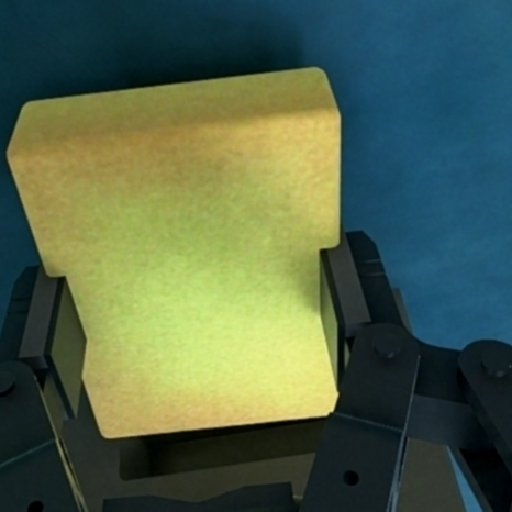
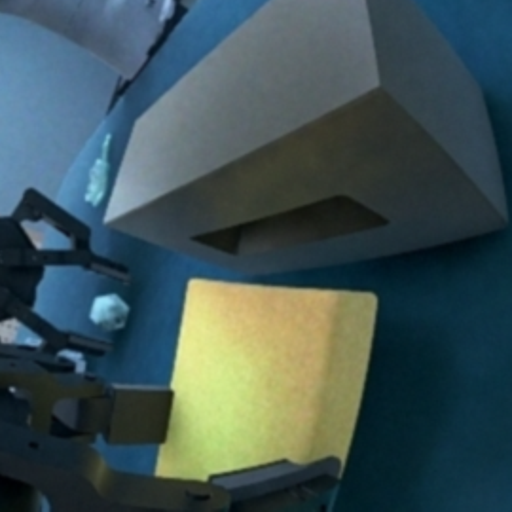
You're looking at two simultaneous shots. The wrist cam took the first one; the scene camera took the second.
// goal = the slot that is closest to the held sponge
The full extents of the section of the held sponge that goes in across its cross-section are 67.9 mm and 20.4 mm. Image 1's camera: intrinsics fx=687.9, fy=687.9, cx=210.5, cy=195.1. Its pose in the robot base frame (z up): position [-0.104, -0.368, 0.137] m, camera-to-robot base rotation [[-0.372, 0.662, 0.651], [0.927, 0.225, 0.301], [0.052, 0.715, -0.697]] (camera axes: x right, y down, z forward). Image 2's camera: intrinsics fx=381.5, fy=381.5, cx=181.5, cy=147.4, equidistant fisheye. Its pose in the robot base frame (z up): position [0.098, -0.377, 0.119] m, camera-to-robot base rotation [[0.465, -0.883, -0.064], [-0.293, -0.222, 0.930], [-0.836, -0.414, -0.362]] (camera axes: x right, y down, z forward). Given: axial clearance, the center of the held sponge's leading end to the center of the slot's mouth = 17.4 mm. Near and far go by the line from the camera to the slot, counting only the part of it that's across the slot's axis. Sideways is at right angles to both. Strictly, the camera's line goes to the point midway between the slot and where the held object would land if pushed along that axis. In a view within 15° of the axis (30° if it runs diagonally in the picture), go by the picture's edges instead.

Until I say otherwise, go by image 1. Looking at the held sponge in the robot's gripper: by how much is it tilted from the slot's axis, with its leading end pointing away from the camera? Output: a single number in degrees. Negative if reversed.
-5
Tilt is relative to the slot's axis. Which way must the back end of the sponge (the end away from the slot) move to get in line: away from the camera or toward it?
Toward it
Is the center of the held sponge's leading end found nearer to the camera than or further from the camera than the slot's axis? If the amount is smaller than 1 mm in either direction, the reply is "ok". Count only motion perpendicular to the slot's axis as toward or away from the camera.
ok
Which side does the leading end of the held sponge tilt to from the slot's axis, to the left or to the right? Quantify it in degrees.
9 degrees left
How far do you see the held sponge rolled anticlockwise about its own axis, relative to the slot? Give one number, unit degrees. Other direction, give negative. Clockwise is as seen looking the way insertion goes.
0
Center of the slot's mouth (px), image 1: (231, 425)
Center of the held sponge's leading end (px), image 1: (218, 399)
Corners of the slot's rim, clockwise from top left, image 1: (121, 406), (339, 371), (355, 446), (118, 482)
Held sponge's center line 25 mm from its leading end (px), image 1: (207, 343)
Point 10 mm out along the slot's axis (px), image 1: (224, 411)
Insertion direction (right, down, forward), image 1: [0.23, 0.67, 0.71]
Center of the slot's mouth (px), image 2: (276, 233)
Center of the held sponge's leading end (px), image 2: (269, 286)
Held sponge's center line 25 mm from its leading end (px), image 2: (258, 365)
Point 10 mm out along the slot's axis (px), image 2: (272, 263)
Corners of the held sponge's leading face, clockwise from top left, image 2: (187, 277), (380, 292), (334, 289), (231, 283)
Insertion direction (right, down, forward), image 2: [0.21, -0.85, 0.48]
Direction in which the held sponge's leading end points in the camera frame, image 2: [0.15, -0.93, 0.34]
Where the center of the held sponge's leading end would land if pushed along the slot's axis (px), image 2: (277, 233)
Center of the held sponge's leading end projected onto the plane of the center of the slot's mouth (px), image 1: (230, 425)
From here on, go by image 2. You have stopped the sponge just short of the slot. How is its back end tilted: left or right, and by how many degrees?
Right, 2°
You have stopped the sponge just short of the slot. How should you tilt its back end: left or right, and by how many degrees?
Left, 2°
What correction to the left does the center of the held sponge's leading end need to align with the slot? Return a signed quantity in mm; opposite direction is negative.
0.2
